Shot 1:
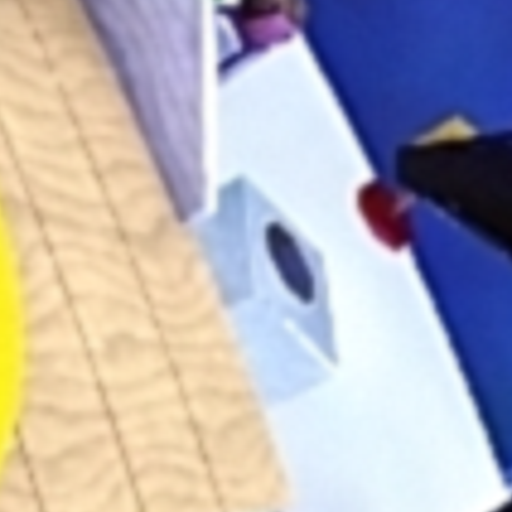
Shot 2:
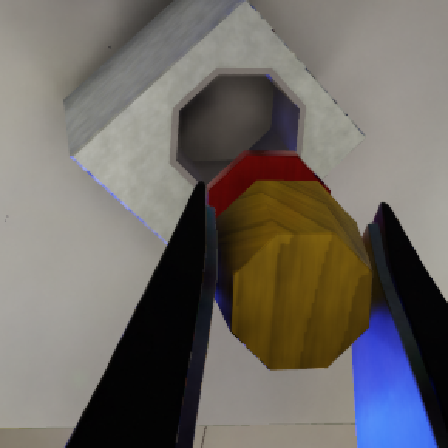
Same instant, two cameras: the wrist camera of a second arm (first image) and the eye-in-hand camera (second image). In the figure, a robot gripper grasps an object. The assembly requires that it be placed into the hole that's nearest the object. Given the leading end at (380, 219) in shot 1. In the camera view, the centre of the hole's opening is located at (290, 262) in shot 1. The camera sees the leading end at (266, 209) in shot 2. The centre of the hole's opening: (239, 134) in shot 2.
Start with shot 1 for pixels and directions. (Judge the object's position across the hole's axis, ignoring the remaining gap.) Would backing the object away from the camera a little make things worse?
No
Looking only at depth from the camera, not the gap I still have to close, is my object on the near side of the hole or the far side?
It's on the near side.
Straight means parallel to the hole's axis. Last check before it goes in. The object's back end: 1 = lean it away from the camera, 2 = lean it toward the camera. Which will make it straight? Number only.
1
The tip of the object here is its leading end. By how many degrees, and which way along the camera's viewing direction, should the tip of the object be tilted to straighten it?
9° toward the camera
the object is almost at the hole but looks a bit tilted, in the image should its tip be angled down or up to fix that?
its tip should be angled up.
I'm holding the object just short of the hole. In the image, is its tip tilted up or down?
Down
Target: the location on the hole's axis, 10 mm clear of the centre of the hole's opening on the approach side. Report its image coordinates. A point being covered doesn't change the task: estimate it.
(317, 247)
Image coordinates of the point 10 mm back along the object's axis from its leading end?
(405, 200)
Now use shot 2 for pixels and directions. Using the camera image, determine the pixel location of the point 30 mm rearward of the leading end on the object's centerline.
(293, 279)
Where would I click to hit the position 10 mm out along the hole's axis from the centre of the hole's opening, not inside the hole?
(251, 150)
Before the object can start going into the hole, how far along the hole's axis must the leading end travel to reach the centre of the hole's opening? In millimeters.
33.3 mm
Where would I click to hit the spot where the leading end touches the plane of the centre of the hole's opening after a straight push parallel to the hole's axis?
(223, 143)
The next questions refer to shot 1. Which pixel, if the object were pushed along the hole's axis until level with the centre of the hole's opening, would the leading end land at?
(290, 270)
